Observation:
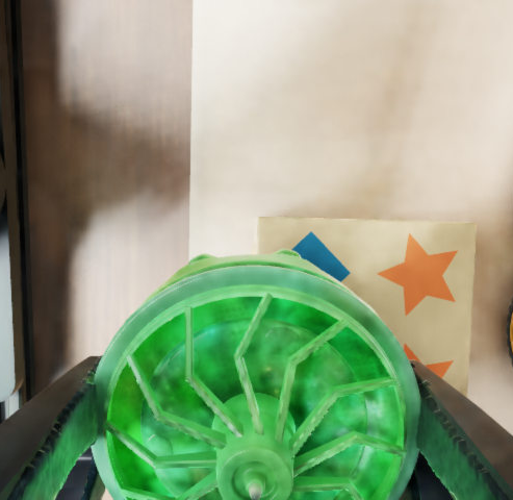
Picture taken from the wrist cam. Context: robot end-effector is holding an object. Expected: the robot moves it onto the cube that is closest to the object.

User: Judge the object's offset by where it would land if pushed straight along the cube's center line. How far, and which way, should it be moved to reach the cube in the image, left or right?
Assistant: 25.5 mm right

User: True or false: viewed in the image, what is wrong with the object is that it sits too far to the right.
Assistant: False

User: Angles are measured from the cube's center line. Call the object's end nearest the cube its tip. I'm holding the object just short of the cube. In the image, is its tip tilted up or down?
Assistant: Up

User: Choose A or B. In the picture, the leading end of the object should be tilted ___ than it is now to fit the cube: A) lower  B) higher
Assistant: A

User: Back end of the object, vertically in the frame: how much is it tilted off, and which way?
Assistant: 8°, down

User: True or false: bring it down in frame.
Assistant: False

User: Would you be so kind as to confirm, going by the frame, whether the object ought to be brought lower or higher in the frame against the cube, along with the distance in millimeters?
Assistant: Higher, 4.1 mm

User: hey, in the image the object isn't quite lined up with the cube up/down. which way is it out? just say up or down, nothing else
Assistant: down
